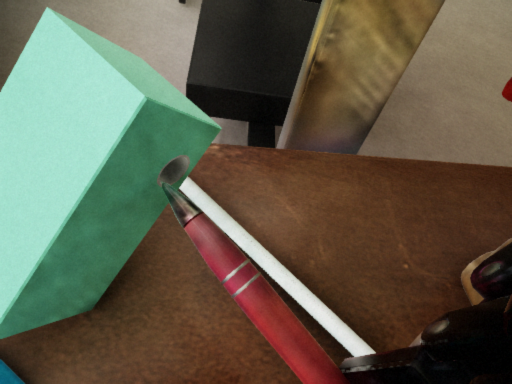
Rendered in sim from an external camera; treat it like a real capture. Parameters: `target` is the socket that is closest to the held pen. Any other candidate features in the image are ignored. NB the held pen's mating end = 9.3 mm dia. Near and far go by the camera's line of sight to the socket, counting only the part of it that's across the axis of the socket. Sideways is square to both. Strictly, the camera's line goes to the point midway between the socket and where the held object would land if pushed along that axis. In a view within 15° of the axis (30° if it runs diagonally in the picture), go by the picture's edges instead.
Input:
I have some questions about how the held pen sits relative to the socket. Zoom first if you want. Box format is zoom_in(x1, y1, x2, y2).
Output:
zoom_in(70, 150, 220, 300)
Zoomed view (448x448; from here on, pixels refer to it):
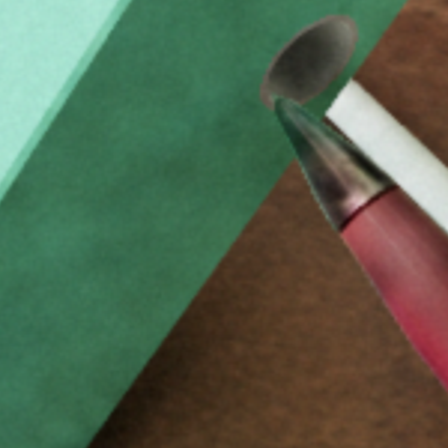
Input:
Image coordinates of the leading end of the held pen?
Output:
(273, 93)
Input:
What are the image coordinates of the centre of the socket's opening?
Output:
(310, 63)
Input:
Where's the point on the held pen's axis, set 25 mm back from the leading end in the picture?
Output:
(419, 272)
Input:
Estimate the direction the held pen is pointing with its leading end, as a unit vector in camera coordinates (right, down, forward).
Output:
[-0.65, -0.75, 0.15]
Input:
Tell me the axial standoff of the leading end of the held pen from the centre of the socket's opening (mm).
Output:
2.7 mm
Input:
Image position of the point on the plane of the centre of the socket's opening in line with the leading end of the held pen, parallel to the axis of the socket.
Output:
(257, 78)
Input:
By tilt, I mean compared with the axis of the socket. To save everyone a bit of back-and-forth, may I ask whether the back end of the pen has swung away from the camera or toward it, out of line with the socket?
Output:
Away
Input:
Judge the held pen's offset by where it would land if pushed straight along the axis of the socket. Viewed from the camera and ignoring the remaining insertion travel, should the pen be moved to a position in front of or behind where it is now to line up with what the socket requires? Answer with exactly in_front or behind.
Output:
behind
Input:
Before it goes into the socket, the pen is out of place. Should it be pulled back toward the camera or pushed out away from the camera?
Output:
Pushed out
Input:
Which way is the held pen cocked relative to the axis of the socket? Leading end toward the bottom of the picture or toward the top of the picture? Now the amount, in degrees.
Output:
up, 6°
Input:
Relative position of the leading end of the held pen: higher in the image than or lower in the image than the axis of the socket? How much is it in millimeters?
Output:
lower, 5.2 mm
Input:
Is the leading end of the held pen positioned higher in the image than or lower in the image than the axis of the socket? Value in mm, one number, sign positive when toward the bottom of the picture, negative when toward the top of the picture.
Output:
5.2
